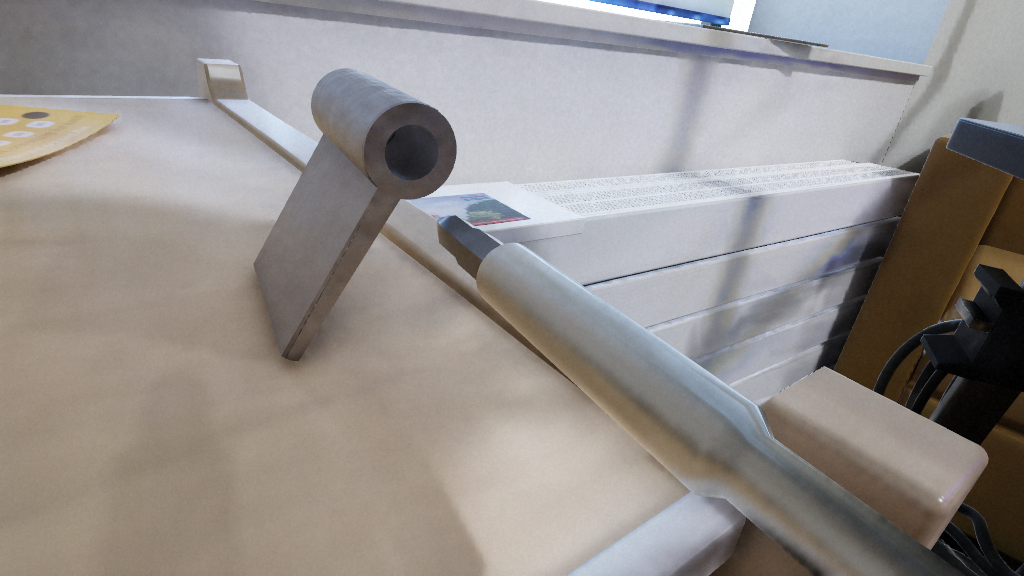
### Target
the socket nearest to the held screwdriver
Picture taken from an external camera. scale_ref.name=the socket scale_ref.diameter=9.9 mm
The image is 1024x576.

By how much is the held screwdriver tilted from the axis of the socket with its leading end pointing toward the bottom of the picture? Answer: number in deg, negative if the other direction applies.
1
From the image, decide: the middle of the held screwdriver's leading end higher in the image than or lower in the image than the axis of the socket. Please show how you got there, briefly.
Leading end at (441, 222), socket at (412, 153)
Gap along the axis ≈ 14.4 mm
Pushed straight in, it lands at (411, 195)
Its miss has a component of 42.2 px toward the bottom of the picture
Scale that way ≈ 5.44 px/mm
Offset = 42.2 / 5.44 = 7.8 mm
Answer: lower
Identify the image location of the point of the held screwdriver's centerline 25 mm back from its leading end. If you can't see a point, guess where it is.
(518, 284)
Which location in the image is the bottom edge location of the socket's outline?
(414, 180)
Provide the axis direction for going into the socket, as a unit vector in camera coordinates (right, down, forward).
[-0.48, -0.43, 0.77]
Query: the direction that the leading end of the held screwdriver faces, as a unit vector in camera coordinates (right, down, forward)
[-0.49, -0.40, 0.77]
